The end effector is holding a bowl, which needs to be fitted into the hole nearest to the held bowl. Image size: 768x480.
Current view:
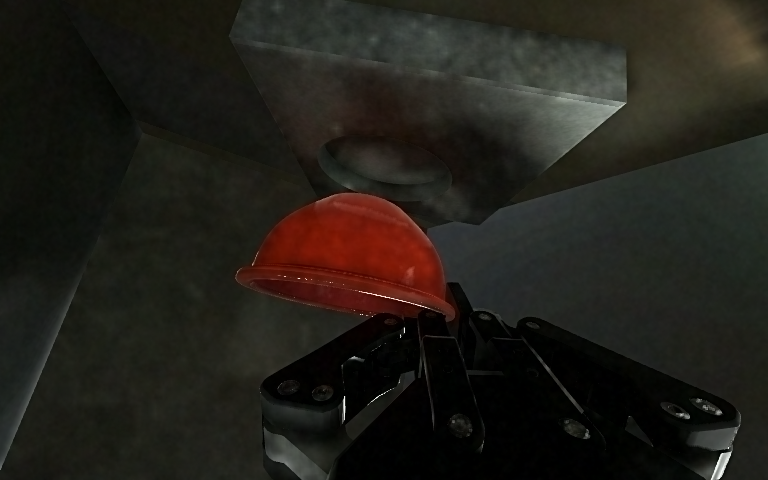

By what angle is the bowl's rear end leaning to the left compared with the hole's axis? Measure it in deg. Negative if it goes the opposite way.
0
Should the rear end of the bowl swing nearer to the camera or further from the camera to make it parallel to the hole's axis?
further
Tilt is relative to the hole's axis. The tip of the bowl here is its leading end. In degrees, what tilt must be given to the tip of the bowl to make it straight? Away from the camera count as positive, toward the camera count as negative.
-6°
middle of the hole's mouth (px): (384, 174)
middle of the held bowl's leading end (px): (365, 212)
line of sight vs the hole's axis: 65°
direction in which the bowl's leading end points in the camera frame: [0.16, -0.93, 0.33]
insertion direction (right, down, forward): [0.18, -0.96, 0.23]
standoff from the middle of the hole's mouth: 25.2 mm
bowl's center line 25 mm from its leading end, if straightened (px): (356, 254)
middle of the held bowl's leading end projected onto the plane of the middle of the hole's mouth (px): (373, 173)
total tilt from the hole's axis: 6°
